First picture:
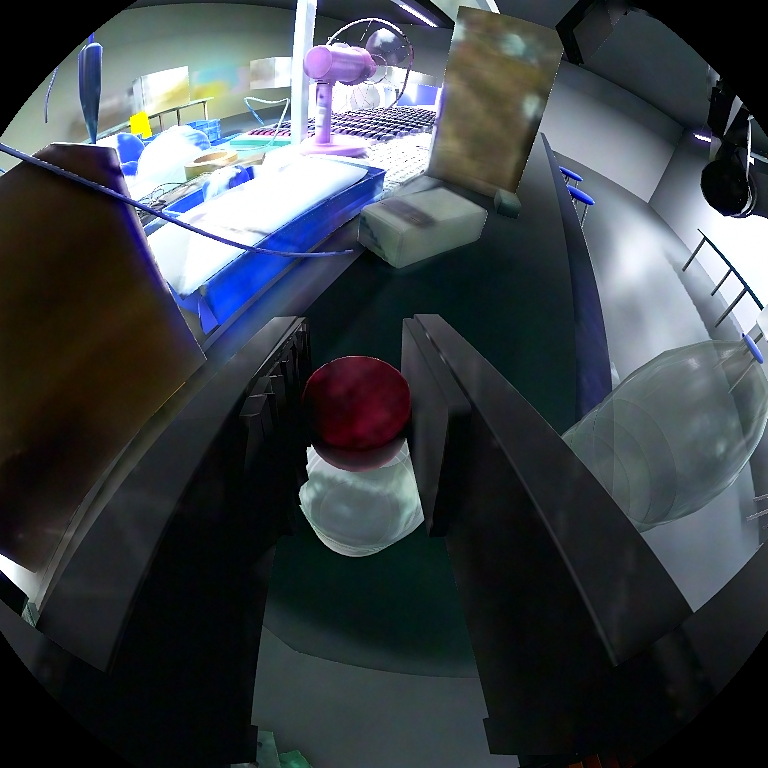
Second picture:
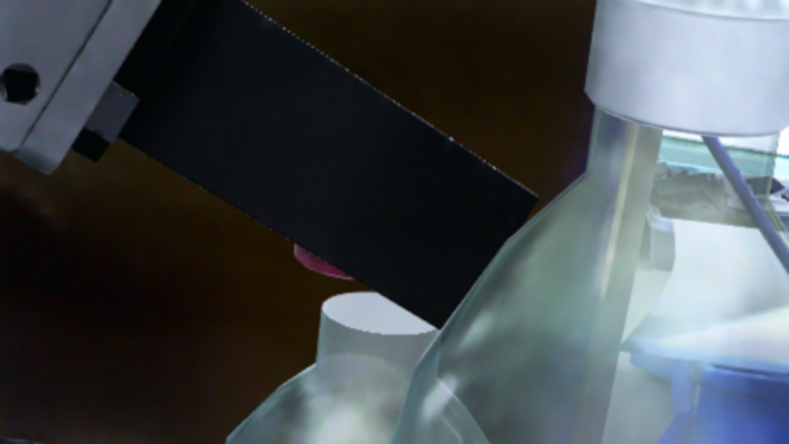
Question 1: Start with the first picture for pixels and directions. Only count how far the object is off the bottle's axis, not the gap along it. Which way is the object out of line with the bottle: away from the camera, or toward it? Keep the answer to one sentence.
It is out of line toward the camera.

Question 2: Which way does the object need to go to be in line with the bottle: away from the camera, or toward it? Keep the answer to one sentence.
It needs to go away from the camera.

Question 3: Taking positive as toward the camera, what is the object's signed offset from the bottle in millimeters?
+3.4 mm

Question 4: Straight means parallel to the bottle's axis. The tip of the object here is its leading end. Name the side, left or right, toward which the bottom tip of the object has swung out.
right

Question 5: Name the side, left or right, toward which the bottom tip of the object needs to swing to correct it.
left

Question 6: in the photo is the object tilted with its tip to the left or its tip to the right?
right

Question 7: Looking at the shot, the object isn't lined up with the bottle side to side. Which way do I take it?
Right

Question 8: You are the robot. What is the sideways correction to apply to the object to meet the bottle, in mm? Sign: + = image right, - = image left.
+5.4 mm

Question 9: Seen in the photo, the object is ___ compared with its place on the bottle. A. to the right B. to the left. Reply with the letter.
B
